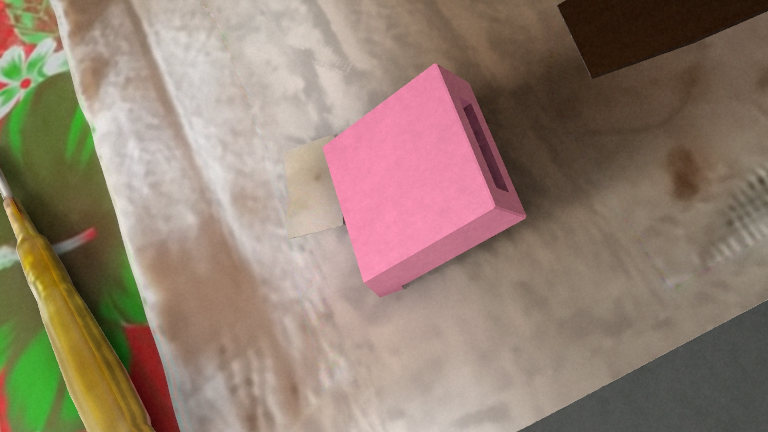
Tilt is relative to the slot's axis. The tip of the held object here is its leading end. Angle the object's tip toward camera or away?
away
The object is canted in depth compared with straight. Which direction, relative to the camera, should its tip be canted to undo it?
Away from the camera
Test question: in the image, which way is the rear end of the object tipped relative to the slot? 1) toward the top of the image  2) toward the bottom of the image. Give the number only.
2
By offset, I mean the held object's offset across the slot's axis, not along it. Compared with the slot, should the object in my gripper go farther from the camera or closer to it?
It should go farther from the camera.
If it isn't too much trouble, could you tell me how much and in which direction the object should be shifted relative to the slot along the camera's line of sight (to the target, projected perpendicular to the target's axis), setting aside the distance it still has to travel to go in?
13 mm away from the camera
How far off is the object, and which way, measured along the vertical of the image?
8 mm toward the top
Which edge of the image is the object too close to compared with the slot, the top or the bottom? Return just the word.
top
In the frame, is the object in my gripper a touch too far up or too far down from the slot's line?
up
